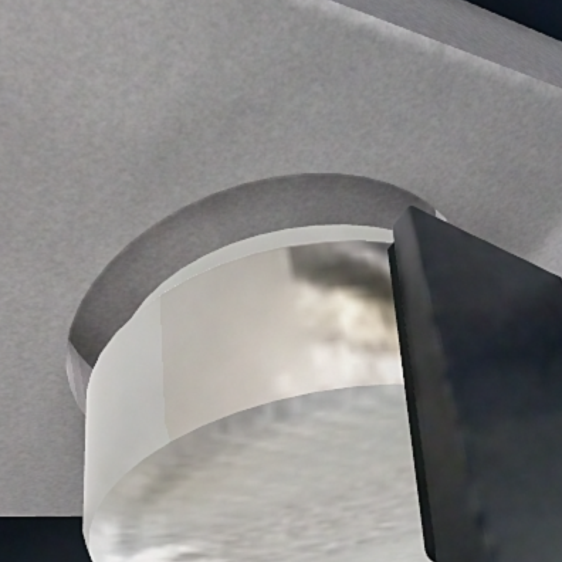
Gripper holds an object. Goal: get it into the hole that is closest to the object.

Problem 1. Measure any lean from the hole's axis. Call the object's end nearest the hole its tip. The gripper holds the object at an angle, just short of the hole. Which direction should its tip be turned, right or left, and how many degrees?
Left, 10 degrees
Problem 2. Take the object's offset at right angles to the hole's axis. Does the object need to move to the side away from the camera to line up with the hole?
Yes
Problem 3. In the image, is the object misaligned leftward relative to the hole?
No
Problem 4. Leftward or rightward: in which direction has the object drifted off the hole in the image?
Rightward
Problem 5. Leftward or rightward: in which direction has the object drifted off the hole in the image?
Rightward
